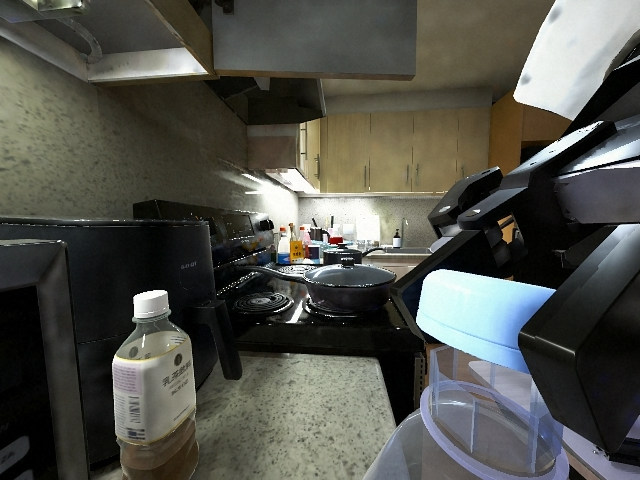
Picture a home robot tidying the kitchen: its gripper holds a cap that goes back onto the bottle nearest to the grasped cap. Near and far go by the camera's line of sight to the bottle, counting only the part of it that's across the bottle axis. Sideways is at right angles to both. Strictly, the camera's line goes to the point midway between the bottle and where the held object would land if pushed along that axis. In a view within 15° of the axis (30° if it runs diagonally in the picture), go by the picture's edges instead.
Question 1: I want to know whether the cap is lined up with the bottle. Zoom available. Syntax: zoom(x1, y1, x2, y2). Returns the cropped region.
zoom(340, 210, 610, 480)
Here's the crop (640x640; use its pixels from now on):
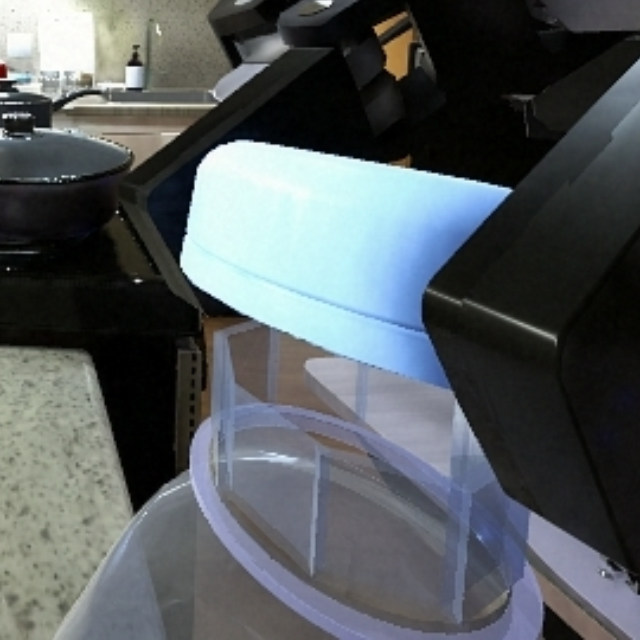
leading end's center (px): (340, 312)
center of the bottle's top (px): (347, 382)
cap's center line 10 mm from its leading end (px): (355, 220)
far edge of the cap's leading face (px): (340, 283)
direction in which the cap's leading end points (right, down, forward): [-0.18, 0.98, -0.03]

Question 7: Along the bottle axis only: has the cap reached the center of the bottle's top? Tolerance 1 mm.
no
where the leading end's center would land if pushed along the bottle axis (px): (337, 377)
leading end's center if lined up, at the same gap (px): (351, 316)

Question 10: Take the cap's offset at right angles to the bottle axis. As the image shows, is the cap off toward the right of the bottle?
No

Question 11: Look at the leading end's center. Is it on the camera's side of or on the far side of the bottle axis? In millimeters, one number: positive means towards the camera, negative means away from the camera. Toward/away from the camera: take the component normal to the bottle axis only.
-0.2

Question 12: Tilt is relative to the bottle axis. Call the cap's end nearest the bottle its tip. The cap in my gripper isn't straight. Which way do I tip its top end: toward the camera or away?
Toward the camera.

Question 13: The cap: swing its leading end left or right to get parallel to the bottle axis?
right
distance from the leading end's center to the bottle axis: 0.9 mm
